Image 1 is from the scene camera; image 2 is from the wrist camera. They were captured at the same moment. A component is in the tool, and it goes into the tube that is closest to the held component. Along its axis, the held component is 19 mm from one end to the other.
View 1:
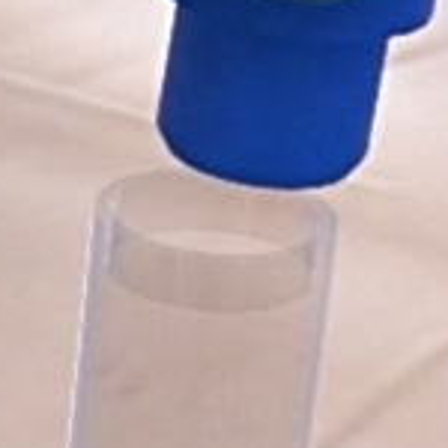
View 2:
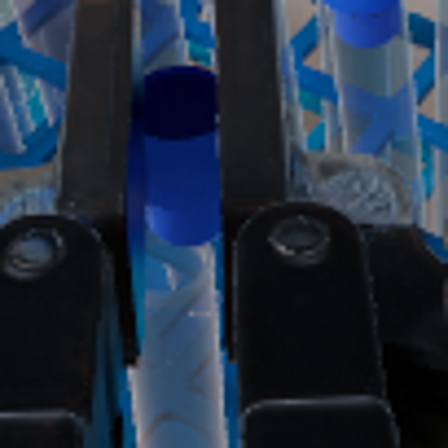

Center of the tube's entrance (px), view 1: (217, 214)
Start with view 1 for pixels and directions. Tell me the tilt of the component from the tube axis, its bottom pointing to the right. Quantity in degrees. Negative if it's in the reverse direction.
-4
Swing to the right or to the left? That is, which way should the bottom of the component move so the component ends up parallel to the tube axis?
Right
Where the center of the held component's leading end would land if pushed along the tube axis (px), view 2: (191, 246)
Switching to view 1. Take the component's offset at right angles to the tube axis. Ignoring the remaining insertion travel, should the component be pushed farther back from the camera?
Yes.
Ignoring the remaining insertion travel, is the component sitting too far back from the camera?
No.
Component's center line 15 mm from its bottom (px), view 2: (182, 126)
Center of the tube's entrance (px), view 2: (164, 259)
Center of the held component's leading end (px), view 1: (259, 153)
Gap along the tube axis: 4.6 mm
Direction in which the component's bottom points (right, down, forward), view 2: [0.02, 0.84, 0.55]
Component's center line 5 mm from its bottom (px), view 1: (277, 54)
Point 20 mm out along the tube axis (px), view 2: (153, 142)
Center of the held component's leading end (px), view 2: (189, 220)
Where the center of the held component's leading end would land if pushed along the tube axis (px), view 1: (249, 244)
